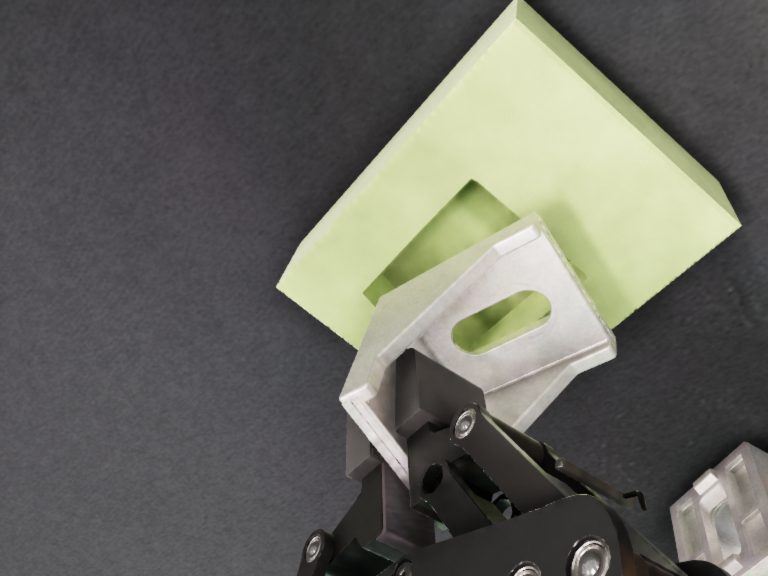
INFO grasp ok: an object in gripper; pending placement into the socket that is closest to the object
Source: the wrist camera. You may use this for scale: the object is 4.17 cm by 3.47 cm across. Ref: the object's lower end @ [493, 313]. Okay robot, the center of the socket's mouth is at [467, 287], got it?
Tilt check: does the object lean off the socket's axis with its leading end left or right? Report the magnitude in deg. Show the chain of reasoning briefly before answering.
Leading end at [493, 313]
30 mm back along its center line: [485, 392]
If it were straight, that would be at [487, 396]
The difference has a component of 2.4 px left
At about 5.41 px/mm, that's 2.4 / 5.41 = 0.4 mm
Its rear end leans asin(0.4 / 30) = 1° that way, so its leading end points right
So: Right, 1°
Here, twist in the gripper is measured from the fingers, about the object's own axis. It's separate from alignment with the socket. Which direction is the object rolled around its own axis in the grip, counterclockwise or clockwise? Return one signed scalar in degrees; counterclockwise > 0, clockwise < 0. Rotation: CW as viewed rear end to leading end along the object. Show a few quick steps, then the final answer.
Across its leading end, its midline runs from [425, 346] to [567, 277]
Square in the fingers, that would run from [439, 361] to [552, 260]
So it's rolled about 16° clockwise
So: -16
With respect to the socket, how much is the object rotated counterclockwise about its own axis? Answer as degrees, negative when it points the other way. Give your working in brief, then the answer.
Across its leading end, its midline runs from [425, 346] to [567, 277]
Matched to the socket, that would run from [439, 361] to [552, 260]
So it's rolled about 16° clockwise
So: -16
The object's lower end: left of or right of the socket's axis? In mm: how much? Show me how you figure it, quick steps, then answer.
Leading end at [493, 313], socket at [467, 287]
Gap along the axis ≈ 16.3 mm
Pushed straight in, it lands at [496, 277]
Its miss has a component of 27.3 px right
Scale that way ≈ 4.24 px/mm
Offset = 27.3 / 4.24 = 6.4 mm
So: Right, 6.4 mm
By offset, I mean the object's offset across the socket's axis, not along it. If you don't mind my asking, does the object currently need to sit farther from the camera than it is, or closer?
farther
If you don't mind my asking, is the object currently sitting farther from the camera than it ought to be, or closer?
closer
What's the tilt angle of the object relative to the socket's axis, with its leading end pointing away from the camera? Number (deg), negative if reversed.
1
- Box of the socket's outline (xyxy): [354, 177, 589, 383]
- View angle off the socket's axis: 30°
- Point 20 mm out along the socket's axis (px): [461, 332]
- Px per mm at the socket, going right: 4.2
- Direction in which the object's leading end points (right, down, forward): [0.17, -0.47, 0.87]
